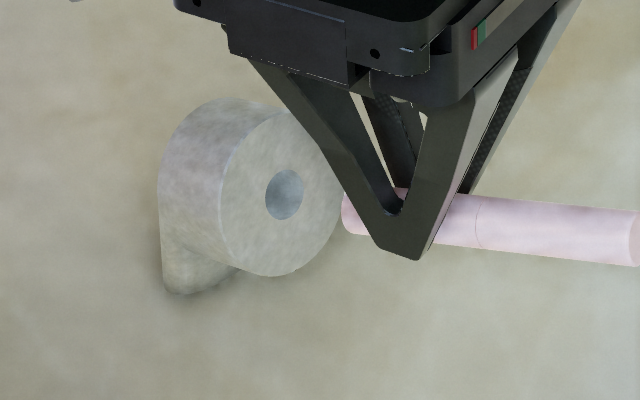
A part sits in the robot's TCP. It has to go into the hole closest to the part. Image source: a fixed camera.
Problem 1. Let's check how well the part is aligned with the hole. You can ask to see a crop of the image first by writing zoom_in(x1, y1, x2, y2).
zoom_in(230, 50, 540, 360)
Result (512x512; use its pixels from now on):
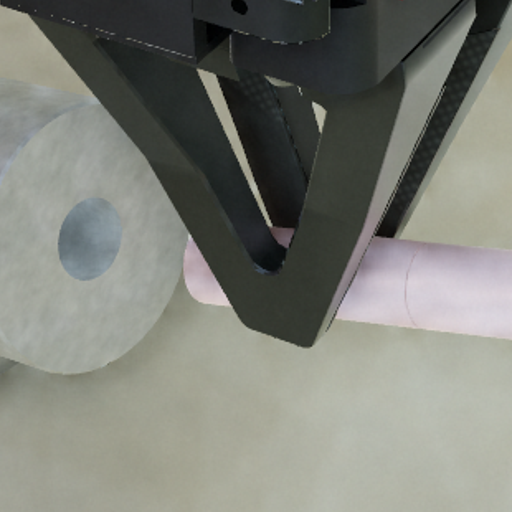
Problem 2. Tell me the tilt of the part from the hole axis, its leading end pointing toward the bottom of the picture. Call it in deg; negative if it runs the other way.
7
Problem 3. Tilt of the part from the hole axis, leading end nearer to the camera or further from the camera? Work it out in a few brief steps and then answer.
Leading end at (205, 261)
50 mm back along its center line: (475, 290)
If it were straight, that would be at (437, 324)
The difference has a component of 33.2 px further from the camera
At about 4.28 px/mm, that's 33.2 / 4.28 = 7.8 mm
Its back end leans asin(7.8 / 50) = 9° that way, so its leading end points nearer to the camera
=> nearer
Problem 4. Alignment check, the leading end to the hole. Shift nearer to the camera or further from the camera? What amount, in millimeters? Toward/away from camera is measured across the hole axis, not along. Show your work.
Leading end at (205, 261), hole at (90, 239)
Gap along the axis ≈ 19.1 mm
Pushed straight in, it lands at (126, 240)
Its miss has a component of 35.3 px further from the camera
Scale that way ≈ 4.4 px/mm
Offset = 35.3 / 4.4 = 8.0 mm
=> 8.0 mm nearer
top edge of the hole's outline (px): (101, 198)
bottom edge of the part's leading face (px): (199, 302)
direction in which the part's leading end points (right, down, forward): [-0.80, -0.08, 0.59]
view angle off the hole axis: 43°
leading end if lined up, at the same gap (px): (169, 260)
